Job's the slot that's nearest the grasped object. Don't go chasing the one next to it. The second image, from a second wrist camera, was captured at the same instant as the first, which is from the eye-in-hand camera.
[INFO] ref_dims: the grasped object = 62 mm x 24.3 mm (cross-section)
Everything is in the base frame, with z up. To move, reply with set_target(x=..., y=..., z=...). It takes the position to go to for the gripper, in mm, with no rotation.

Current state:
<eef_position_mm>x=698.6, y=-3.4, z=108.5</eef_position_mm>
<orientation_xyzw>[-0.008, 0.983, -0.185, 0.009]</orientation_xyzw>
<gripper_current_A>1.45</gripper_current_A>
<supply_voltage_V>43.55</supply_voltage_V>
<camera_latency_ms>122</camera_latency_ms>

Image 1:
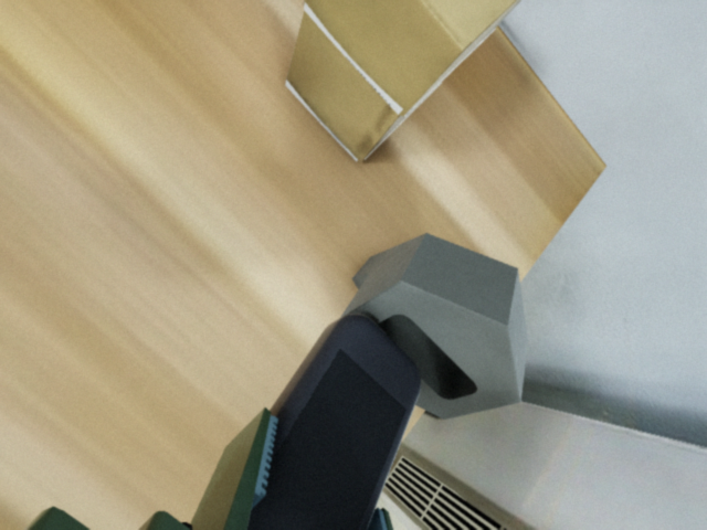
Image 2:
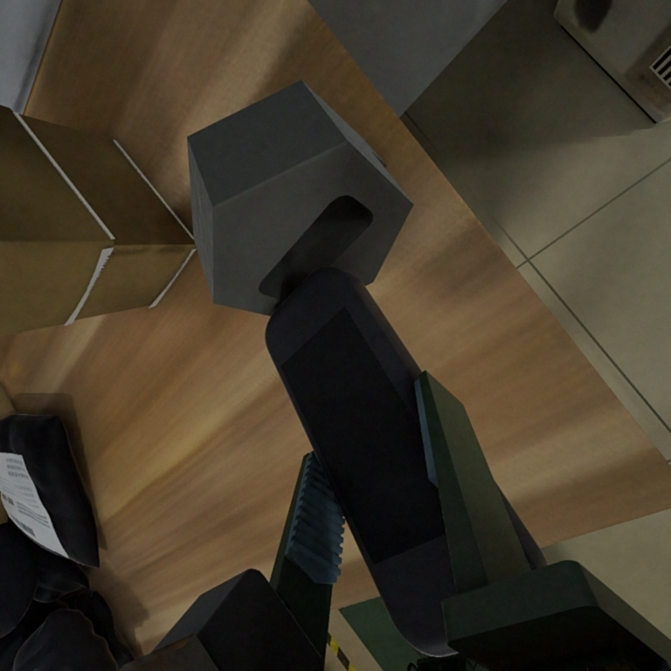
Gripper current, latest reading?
1.45 A
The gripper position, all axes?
x=698.6, y=-3.4, z=108.5
